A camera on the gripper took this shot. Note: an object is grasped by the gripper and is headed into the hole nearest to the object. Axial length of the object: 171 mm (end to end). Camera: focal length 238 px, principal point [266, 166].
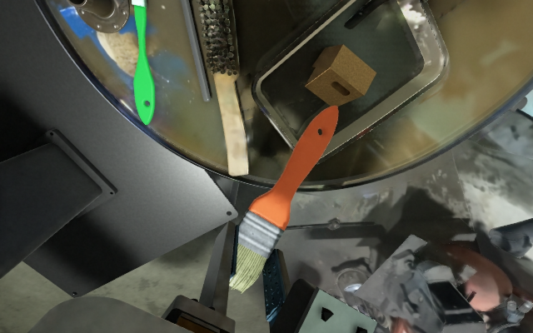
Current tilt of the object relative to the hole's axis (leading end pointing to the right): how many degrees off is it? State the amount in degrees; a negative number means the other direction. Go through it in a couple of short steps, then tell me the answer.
Leading end at [335, 106]
50 mm back along its center line: [305, 155]
If it were straight, that would be at [307, 156]
The difference has a component of 2.6 px to the left
At about 1.22 px/mm, that's 2.6 / 1.22 = 2.1 mm
Its back end leans asin(2.1 / 50) = 2° that way, so its leading end points to the right
=> 2

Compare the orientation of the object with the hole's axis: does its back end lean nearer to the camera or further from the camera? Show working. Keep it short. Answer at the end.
If it were straight, the object would be seen about 62° from end-on
It's seen about 64° from end-on
Its back end leans 64 - 62 = 2° further from the camera, so its leading end points nearer to the camera
=> further
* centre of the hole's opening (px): [340, 88]
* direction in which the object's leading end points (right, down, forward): [0.53, -0.84, 0.10]
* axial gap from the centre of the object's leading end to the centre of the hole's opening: 15.4 mm
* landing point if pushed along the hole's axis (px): [343, 91]
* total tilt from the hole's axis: 3°
